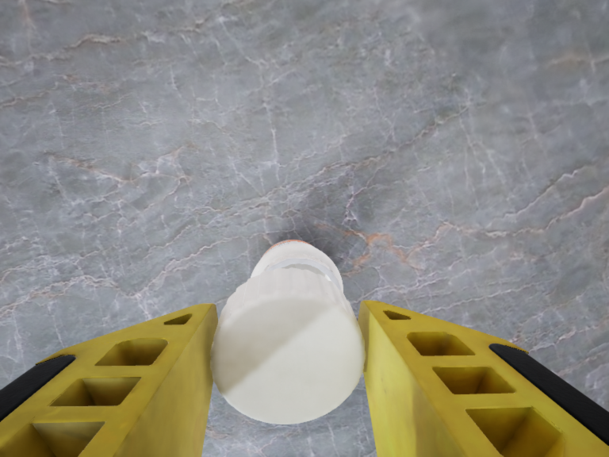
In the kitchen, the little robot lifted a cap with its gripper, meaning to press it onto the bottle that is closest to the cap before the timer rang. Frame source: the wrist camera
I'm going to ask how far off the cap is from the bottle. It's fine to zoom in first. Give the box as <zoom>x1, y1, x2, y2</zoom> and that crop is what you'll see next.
<zoom>180, 197, 440, 457</zoom>
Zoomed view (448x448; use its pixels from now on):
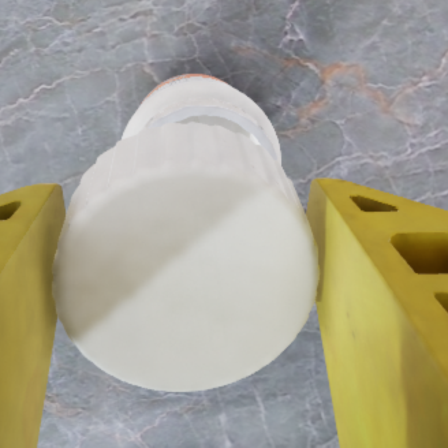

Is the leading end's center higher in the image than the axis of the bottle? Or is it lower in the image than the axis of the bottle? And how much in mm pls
2 mm lower

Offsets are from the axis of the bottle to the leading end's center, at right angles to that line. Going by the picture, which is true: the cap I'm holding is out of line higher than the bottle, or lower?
lower

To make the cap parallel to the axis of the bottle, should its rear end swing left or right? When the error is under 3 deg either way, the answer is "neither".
neither

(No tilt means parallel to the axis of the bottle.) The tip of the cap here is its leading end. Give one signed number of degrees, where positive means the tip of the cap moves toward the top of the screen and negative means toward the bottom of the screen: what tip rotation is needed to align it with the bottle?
-14.8

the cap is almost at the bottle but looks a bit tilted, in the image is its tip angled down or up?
its tip is angled up.

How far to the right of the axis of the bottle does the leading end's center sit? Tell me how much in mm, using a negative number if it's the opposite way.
-4

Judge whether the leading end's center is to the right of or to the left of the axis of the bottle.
left
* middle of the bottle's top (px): [204, 183]
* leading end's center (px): [185, 231]
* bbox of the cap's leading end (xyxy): [66, 121, 300, 329]
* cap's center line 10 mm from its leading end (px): [187, 266]

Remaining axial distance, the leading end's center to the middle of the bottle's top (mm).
Unclear when looking along the axis: roughly 20 to 34 mm. A side view would help.
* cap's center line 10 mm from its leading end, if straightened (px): [185, 251]
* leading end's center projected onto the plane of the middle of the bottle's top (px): [185, 193]
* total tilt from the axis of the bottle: 14.8 deg
